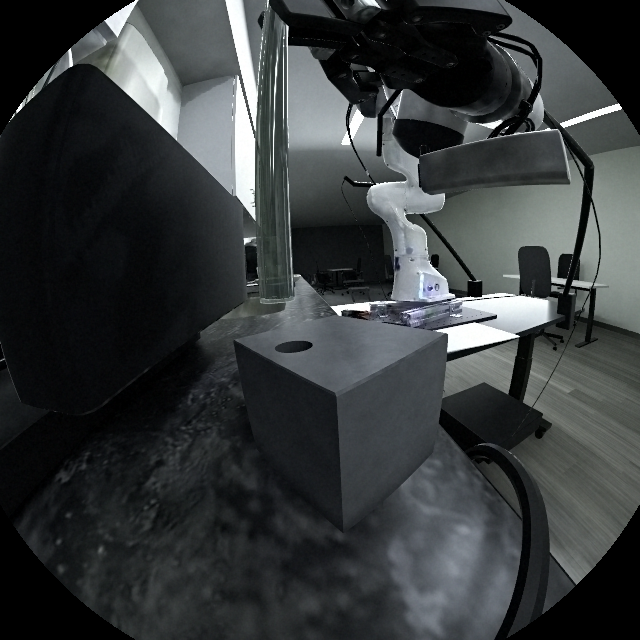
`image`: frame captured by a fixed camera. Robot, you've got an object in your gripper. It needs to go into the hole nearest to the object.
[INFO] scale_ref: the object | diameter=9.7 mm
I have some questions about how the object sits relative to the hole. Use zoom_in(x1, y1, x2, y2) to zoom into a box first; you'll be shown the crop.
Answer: zoom_in(180, 140, 440, 400)
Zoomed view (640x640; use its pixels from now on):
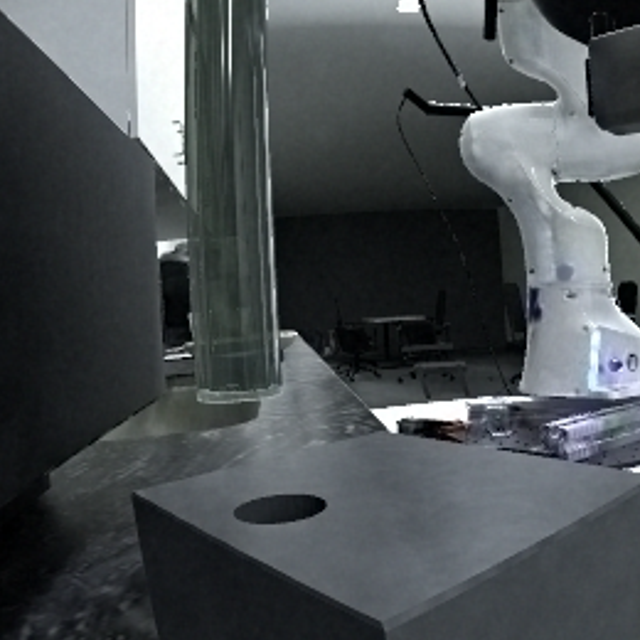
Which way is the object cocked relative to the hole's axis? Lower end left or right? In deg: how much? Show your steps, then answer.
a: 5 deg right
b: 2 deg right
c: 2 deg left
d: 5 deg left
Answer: Lower end at (240, 396)
30 mm back along its center line: (227, 134)
If it were straight, that would be at (218, 134)
The difference has a component of 8.5 px right
At about 8.91 px/mm, that's 8.5 / 8.91 = 1.0 mm
Its back end leans asin(1.0 / 30) = 2° that way, so its lower end points left
Answer: c
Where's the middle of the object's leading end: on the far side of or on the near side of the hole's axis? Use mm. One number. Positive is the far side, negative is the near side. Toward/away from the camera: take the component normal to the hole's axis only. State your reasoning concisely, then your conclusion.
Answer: Lower end at (240, 396), hole at (279, 508)
Gap along the axis ≈ 15.9 mm
Pushed straight in, it lands at (255, 529)
Its miss has a component of 18.8 px to the near side
Scale that way ≈ 2.56 px/mm
Offset = 18.8 / 2.56 = 7.3 mm
Answer: -7.3
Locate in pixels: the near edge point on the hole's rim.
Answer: (282, 523)
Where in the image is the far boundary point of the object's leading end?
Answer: (240, 391)
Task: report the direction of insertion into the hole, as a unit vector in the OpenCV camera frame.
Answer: [0.08, 0.97, 0.21]
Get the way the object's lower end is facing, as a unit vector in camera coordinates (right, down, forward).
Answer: [0.05, 0.98, 0.20]
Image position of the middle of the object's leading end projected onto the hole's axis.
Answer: (267, 385)
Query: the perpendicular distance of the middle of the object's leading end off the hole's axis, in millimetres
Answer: 8.1 mm
